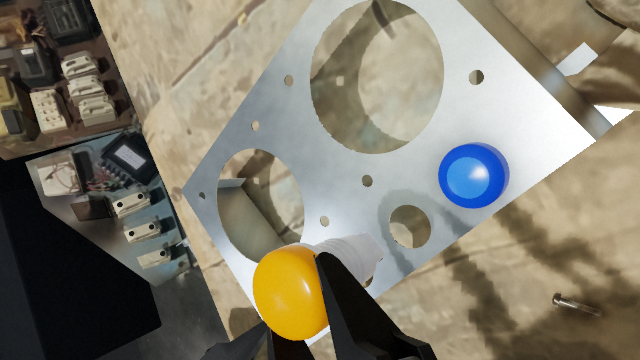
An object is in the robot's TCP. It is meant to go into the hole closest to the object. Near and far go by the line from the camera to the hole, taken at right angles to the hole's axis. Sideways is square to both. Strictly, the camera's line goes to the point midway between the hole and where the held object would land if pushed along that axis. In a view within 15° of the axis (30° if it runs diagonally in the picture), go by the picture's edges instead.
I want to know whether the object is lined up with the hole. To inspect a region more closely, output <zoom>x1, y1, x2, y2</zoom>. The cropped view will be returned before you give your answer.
<zoom>220, 120, 460, 360</zoom>
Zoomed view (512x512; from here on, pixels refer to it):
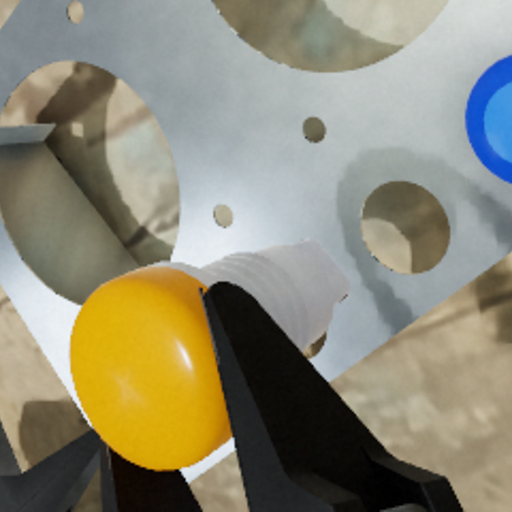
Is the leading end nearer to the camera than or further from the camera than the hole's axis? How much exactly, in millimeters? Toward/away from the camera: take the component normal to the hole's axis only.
5.0 mm nearer
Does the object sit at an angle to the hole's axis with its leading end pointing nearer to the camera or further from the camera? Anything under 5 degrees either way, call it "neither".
neither
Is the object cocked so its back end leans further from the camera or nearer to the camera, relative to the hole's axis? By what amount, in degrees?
0 degrees
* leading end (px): [313, 280]
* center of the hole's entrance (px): [403, 227]
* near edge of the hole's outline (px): [441, 204]
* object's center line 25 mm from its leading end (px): [233, 324]
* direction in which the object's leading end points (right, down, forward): [0.58, -0.14, 0.80]
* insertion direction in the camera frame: [0.57, -0.15, 0.81]
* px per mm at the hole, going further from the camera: 4.0
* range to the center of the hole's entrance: 21.1 cm
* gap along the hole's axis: 49.5 mm
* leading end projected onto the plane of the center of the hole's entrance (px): [420, 216]
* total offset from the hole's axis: 5.0 mm
